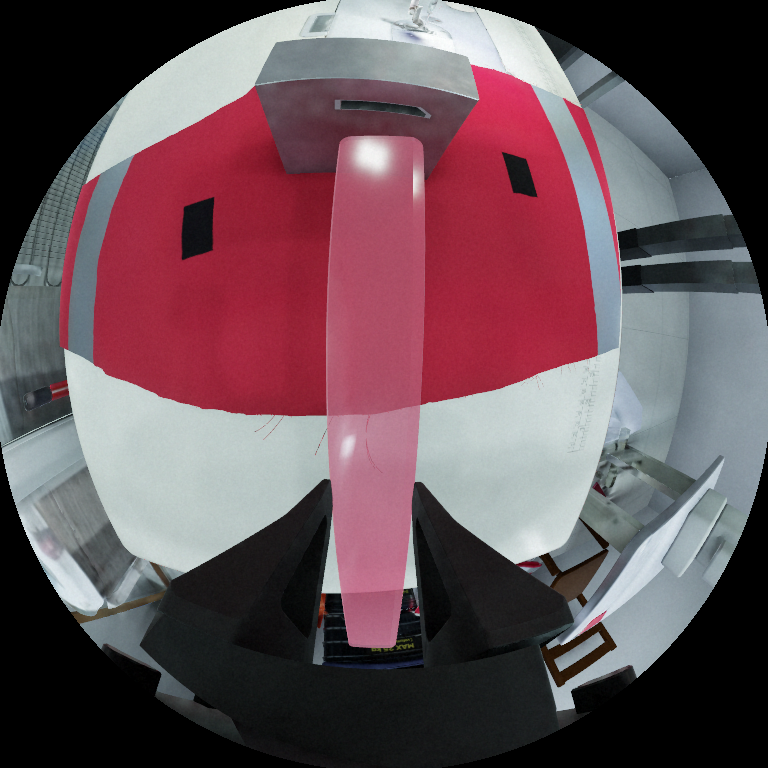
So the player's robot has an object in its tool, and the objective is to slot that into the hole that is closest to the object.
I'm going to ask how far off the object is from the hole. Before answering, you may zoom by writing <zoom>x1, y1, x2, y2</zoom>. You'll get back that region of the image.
<zoom>180, 60, 620, 500</zoom>
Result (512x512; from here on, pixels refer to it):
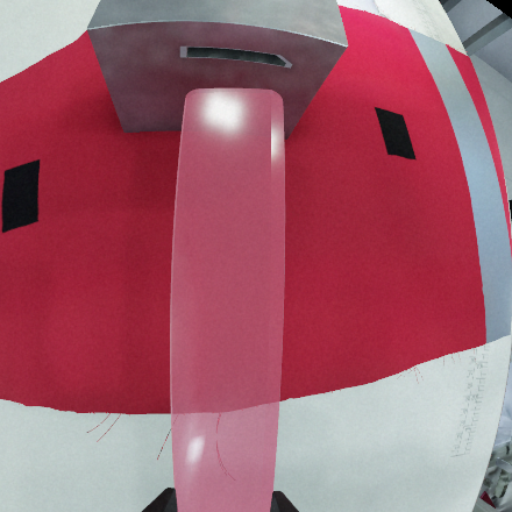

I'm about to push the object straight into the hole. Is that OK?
Not yet. Twist the object 8 degrees clockwise, as seen from its tail end. Move the object 3.2 mm toward the viewer. Then push it straight in.
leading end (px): [234, 90]
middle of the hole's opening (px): [237, 54]
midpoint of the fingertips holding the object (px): [223, 502]
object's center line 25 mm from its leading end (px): [232, 140]
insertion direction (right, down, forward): [0.03, -0.98, -0.20]
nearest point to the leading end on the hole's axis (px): [236, 85]
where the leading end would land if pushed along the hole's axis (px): [236, 60]
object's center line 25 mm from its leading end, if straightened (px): [232, 141]
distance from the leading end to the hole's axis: 3.3 mm
